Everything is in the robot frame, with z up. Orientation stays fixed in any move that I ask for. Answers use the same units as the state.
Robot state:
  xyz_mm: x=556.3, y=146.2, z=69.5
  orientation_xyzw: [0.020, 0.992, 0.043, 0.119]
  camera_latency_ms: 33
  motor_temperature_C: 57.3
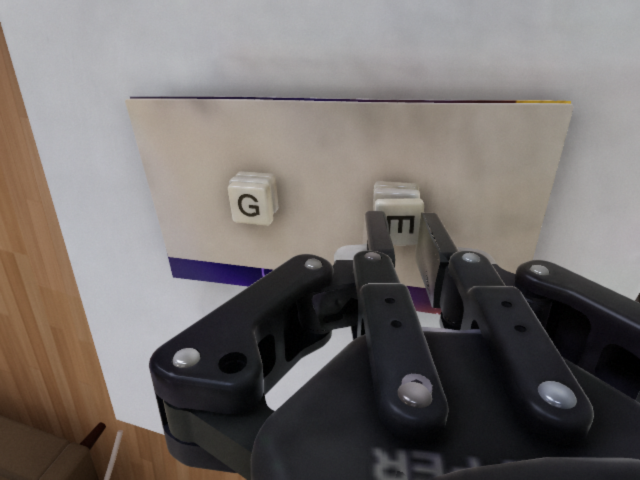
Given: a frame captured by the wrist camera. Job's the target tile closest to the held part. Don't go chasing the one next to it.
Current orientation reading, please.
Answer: [0.020, 0.992, 0.043, 0.119]

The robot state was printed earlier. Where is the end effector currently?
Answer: x=556.3, y=146.2, z=69.5

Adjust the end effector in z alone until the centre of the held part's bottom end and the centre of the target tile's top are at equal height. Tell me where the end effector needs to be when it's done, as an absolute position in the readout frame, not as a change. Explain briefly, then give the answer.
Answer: Now at x=556.3, y=146.2, z=69.5
Move by x=0.0, y=0.0, z=-7.2
x: 556.3 + 0.0 = 556.3
y: 146.2 + 0.0 = 146.2
z: 69.5 - 7.2 = 62.3
Final answer: x=556.3, y=146.2, z=62.3
